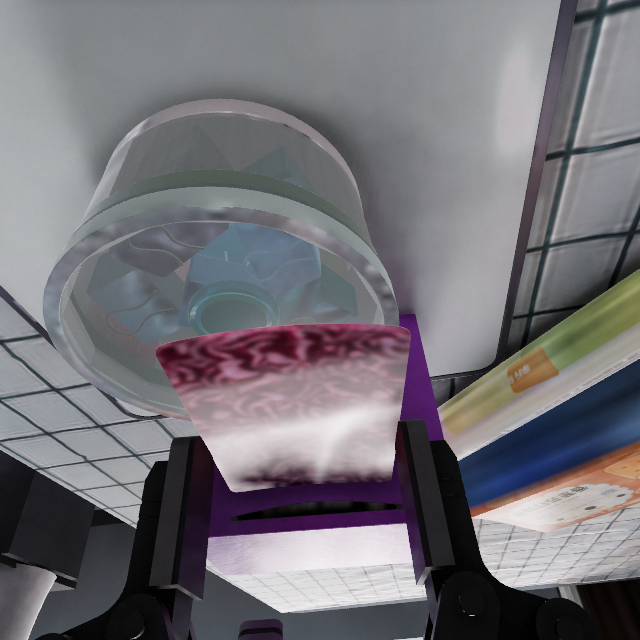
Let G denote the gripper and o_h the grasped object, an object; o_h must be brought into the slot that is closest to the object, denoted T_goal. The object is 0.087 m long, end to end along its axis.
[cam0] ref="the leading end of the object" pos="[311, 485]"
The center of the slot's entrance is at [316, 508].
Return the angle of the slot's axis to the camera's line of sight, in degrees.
18

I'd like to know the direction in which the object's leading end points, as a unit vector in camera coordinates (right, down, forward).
[0.06, 0.65, 0.76]

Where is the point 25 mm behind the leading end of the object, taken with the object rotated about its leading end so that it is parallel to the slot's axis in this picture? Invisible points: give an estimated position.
[304, 456]

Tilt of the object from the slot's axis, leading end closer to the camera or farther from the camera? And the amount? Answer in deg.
1 degree closer

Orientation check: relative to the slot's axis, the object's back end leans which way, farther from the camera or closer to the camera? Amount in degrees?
1 degree farther

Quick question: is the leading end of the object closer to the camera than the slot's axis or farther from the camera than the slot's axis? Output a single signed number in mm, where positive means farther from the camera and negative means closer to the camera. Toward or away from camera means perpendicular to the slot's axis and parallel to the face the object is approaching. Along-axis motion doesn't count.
4

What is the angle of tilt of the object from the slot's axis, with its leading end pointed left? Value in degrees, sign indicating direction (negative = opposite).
1

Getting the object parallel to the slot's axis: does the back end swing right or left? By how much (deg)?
1 degree left

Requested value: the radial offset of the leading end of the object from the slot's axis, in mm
4
